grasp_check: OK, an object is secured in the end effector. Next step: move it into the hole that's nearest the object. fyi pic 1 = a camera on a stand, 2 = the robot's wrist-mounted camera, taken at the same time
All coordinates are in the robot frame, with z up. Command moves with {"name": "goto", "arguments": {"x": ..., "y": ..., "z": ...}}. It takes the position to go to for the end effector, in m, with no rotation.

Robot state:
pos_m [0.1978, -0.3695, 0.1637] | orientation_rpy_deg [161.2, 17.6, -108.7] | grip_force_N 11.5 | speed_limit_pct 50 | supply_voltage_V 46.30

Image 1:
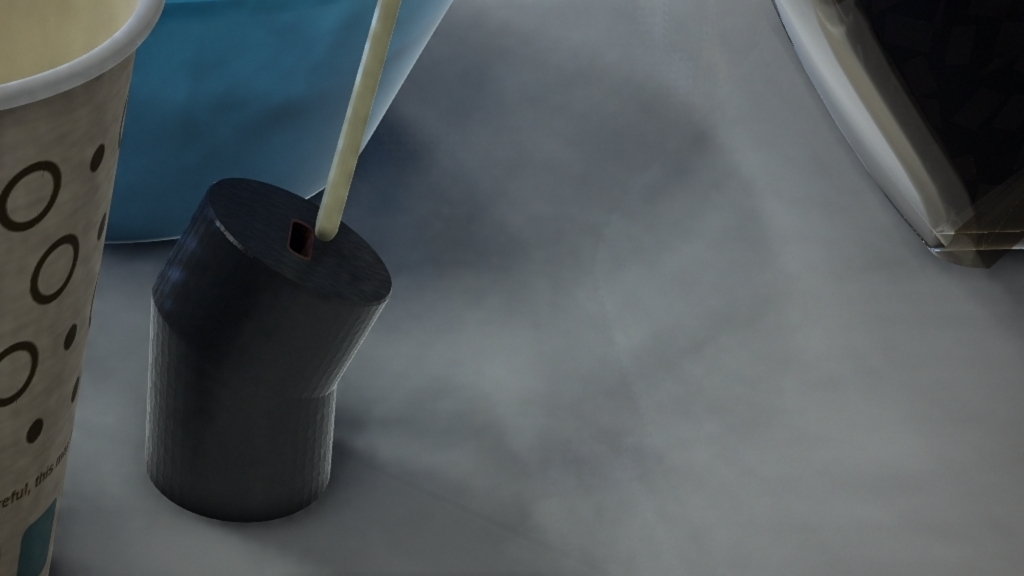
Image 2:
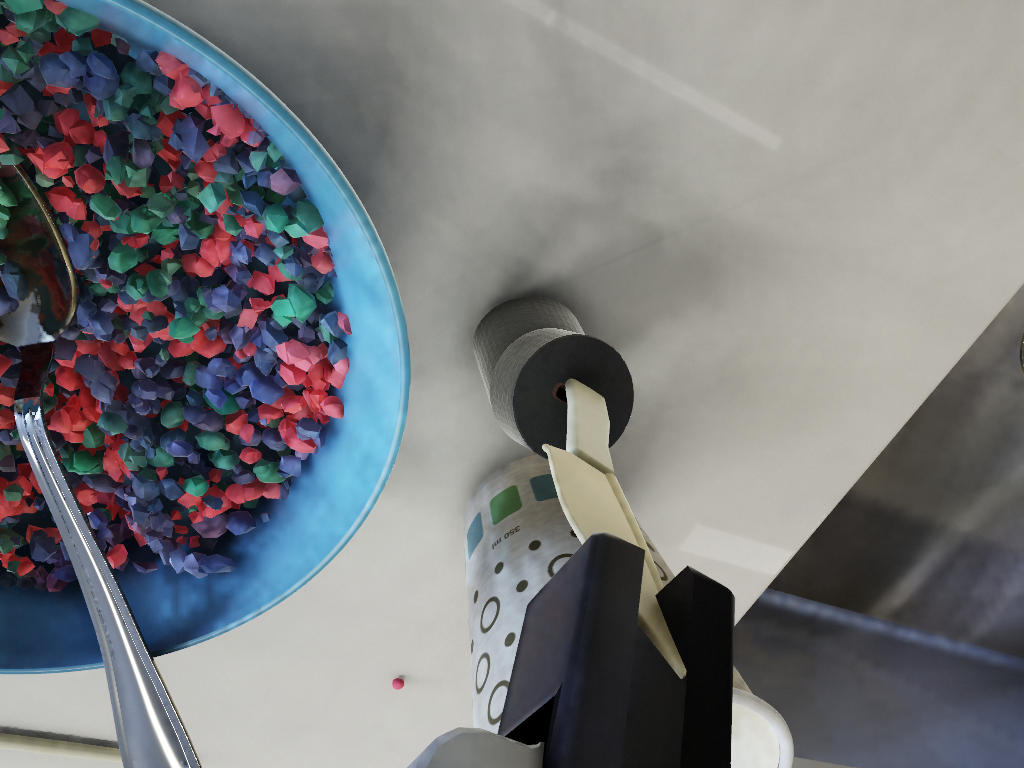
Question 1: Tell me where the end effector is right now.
[0.1978, -0.3695, 0.1637]
